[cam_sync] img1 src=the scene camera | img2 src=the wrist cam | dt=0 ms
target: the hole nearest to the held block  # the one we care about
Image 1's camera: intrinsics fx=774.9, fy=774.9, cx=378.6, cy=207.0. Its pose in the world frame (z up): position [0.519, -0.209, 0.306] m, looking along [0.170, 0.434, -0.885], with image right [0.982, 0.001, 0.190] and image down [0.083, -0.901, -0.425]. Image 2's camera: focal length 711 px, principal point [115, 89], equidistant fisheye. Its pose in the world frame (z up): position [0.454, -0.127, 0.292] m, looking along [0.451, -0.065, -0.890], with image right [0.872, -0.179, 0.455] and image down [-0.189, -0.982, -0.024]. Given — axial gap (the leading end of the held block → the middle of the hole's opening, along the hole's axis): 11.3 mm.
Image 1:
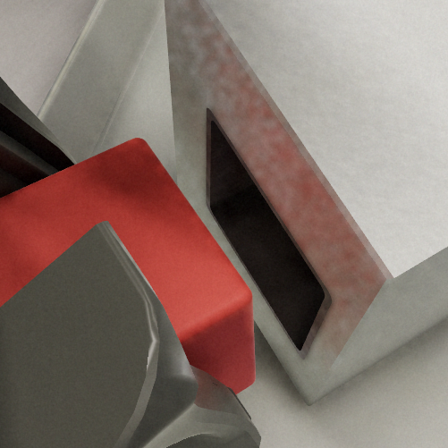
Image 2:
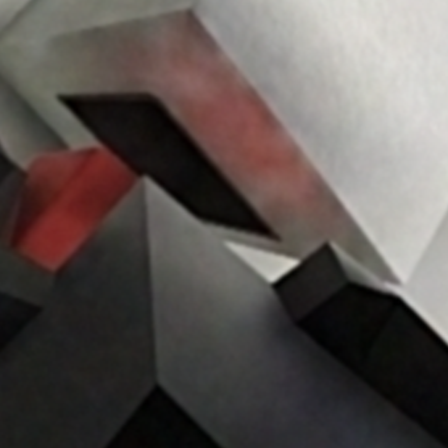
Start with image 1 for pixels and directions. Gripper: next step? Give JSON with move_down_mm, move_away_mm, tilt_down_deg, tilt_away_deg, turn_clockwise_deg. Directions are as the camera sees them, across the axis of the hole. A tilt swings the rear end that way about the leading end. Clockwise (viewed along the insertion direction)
{"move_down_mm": 1.5, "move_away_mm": 3.7, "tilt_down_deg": -1, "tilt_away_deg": 1, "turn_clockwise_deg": 9}
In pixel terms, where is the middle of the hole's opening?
[259, 245]
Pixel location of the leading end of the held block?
[204, 264]
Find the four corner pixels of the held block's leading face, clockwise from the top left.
[141, 130], [256, 294], [259, 382], [166, 243]
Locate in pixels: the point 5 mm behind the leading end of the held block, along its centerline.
[178, 278]
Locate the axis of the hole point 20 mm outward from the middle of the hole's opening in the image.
[161, 297]
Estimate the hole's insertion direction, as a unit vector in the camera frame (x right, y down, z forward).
[0.81, -0.44, 0.39]
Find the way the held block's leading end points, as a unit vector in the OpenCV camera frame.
[0.80, -0.45, 0.40]
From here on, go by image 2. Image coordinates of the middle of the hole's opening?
[161, 164]
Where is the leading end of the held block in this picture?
[135, 209]
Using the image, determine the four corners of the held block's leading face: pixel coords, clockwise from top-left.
[38, 151], [102, 140], [251, 276], [159, 258]
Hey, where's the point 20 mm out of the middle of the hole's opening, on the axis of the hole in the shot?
[98, 242]
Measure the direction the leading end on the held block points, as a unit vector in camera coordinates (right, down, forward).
[0.60, -0.72, 0.34]
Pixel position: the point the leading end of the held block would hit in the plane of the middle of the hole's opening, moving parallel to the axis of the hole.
[171, 165]
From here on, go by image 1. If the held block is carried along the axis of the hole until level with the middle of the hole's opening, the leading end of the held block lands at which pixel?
[259, 235]
